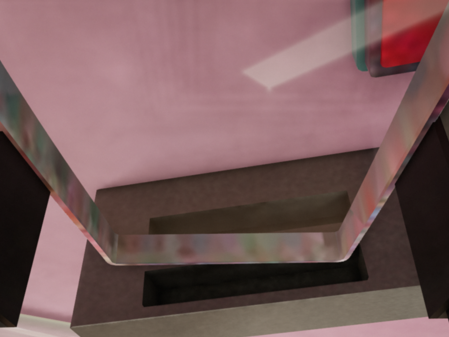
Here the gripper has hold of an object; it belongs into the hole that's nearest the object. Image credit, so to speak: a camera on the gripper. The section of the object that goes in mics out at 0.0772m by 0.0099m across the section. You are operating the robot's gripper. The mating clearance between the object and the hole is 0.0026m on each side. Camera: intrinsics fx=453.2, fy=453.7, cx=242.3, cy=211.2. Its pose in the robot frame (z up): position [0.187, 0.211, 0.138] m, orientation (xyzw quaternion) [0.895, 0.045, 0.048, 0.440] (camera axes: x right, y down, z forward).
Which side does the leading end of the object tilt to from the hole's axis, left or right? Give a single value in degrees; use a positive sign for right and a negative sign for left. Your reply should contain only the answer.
-8
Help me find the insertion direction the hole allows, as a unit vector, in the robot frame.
[0.29, -0.96, 0.00]
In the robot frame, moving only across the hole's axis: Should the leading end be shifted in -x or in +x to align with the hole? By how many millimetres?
3.9 mm +x
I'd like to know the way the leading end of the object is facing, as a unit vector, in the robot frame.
[0.09, -0.98, -0.20]
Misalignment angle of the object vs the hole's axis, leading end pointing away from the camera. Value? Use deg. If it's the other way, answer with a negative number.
+14
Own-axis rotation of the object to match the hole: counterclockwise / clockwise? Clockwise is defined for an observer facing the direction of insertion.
Counterclockwise
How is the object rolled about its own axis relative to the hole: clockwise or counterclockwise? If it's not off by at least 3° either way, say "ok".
ok
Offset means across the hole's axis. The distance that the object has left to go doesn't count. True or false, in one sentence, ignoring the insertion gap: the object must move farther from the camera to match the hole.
True, it must move farther from the camera.
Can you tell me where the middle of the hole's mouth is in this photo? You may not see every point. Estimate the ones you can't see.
(251, 275)
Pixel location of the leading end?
(228, 250)
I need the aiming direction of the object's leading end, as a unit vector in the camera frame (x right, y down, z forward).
[-0.04, 0.44, 0.90]
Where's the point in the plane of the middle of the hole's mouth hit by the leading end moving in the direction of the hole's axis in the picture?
(240, 284)
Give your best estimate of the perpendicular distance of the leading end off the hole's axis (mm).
5.1
